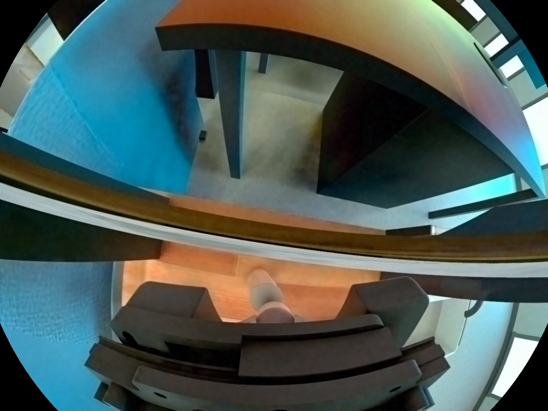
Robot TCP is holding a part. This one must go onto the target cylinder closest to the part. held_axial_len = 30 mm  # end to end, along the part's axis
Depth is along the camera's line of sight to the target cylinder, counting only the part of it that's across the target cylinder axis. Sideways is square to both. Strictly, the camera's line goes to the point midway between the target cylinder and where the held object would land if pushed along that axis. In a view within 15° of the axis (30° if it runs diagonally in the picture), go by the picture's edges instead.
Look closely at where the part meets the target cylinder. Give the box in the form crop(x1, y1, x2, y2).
crop(220, 270, 320, 370)
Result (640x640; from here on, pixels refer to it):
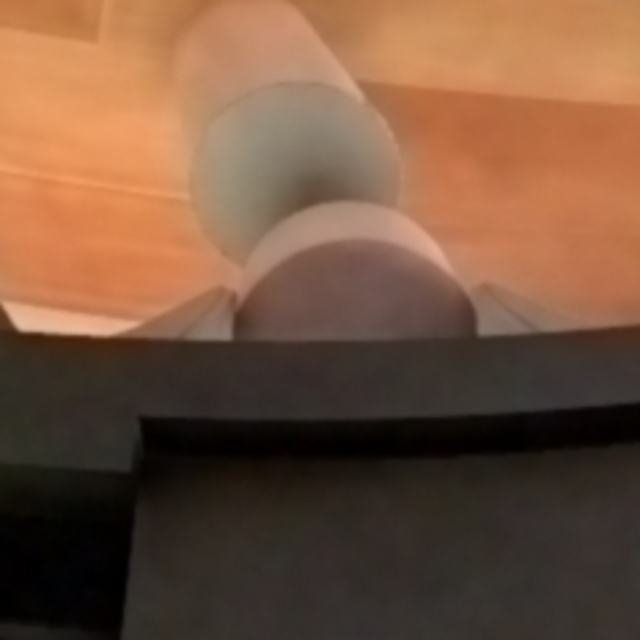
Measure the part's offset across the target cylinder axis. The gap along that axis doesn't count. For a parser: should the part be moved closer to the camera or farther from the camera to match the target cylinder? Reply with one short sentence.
It should be moved closer to the camera.
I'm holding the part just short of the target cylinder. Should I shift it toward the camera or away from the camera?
I should shift it toward the camera.
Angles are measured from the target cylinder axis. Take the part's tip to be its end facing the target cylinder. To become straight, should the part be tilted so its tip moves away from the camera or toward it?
It should be tilted so its tip moves toward the camera.
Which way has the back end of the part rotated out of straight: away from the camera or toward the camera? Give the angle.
Toward the camera, 11°
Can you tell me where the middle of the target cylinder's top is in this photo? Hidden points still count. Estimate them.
[297, 183]
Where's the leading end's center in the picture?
[346, 303]
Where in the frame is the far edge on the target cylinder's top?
[335, 274]
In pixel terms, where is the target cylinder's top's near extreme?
[257, 87]
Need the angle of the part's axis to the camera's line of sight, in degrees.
13
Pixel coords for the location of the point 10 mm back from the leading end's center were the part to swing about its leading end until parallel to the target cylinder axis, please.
[359, 331]
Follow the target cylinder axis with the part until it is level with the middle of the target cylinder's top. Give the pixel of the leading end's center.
[336, 280]
